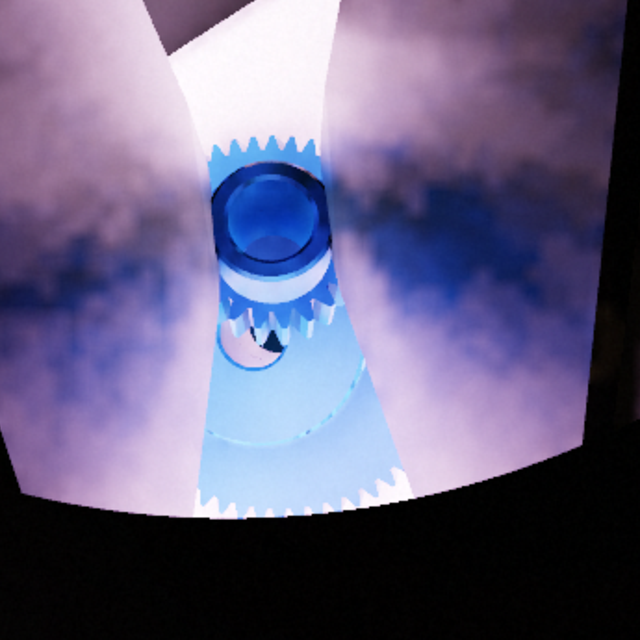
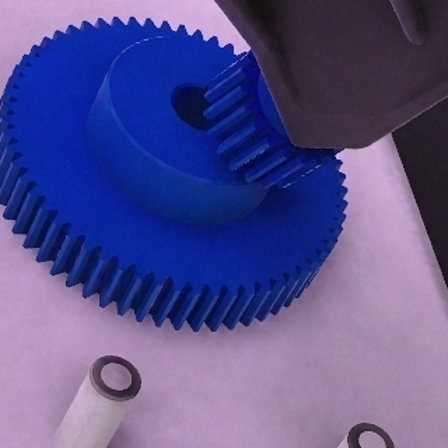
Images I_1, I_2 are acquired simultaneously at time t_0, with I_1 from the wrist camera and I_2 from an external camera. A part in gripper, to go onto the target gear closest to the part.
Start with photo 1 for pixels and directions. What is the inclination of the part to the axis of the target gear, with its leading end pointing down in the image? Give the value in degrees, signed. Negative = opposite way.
17.3

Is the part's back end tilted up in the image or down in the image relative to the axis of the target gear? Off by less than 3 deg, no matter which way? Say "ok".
Up

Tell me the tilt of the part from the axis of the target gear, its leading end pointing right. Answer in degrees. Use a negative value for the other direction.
-9.3

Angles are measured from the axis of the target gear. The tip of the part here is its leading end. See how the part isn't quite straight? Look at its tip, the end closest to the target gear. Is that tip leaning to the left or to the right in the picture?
Left

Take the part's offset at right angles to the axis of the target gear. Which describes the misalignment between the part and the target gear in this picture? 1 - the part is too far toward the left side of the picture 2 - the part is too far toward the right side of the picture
2

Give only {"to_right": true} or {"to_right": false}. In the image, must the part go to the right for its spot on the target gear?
{"to_right": false}

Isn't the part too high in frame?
Yes

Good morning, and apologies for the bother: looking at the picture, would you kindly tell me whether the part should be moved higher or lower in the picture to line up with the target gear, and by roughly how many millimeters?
Lower, by 9.6 mm
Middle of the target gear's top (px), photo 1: (252, 333)
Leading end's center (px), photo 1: (273, 269)
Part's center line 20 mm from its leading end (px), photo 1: (270, 220)
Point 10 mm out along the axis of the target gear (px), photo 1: (237, 340)
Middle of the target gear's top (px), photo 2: (201, 106)
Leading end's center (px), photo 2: (259, 126)
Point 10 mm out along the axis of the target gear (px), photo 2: (223, 66)
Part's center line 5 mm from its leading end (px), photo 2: (277, 114)
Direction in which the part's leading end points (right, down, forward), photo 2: [-0.60, 0.38, 0.71]
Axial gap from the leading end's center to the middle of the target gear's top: 5.2 mm
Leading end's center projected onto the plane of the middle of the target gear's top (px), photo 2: (248, 147)
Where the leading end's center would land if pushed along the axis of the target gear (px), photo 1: (279, 268)

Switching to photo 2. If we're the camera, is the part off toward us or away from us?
toward us

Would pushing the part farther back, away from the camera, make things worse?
No
